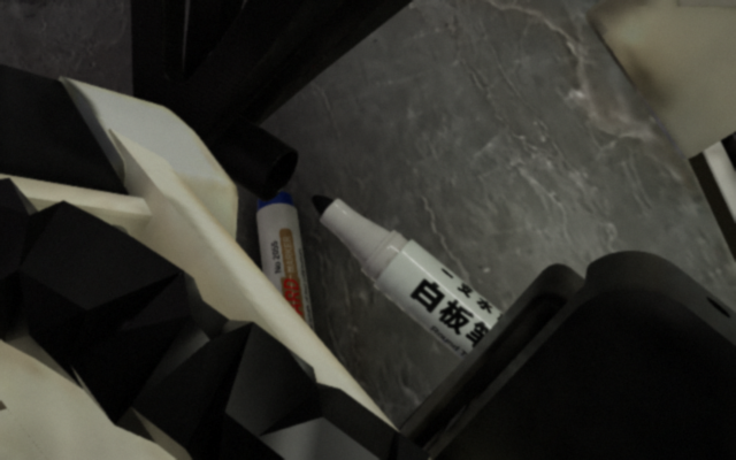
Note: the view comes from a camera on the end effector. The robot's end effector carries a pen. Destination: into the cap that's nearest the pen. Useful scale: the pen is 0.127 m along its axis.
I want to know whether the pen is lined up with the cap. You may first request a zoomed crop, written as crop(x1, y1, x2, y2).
crop(190, 120, 410, 340)
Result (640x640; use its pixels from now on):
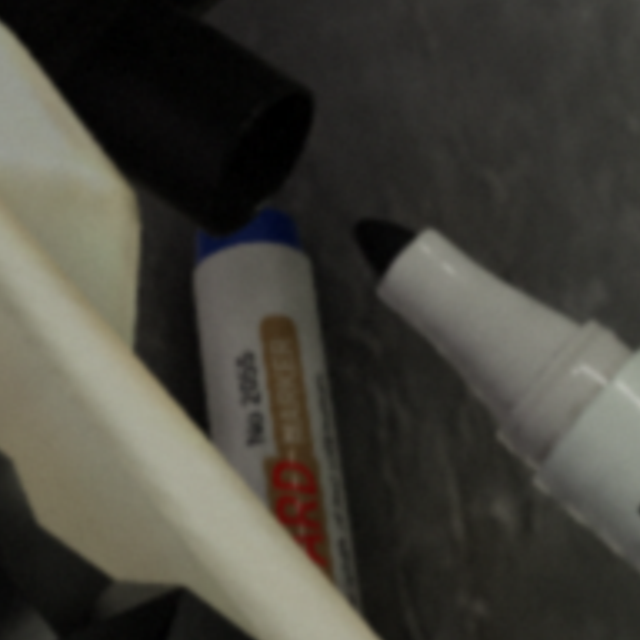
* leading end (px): [357, 222]
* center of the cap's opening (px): [261, 163]
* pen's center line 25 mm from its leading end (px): [600, 423]
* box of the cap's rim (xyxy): [212, 96, 308, 229]
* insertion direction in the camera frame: [-0.82, -0.53, 0.22]
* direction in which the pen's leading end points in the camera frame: [-0.77, -0.63, 0.11]
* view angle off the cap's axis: 69°
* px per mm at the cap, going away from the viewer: 4.6
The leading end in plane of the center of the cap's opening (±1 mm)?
no
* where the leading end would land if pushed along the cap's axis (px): [274, 168]
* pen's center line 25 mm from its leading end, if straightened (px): [618, 392]
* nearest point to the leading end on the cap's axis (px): [345, 218]
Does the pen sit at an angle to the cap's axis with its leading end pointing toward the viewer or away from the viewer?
toward
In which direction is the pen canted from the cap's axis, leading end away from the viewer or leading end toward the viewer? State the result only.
toward
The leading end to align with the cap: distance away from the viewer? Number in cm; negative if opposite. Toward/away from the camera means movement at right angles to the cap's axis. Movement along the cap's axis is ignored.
-0.30
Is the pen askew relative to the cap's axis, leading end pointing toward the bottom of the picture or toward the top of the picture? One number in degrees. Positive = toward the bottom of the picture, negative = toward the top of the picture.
-6
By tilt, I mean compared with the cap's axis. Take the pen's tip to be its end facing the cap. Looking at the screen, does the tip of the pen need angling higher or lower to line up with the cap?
Lower
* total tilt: 9°
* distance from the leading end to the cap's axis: 0.30 cm
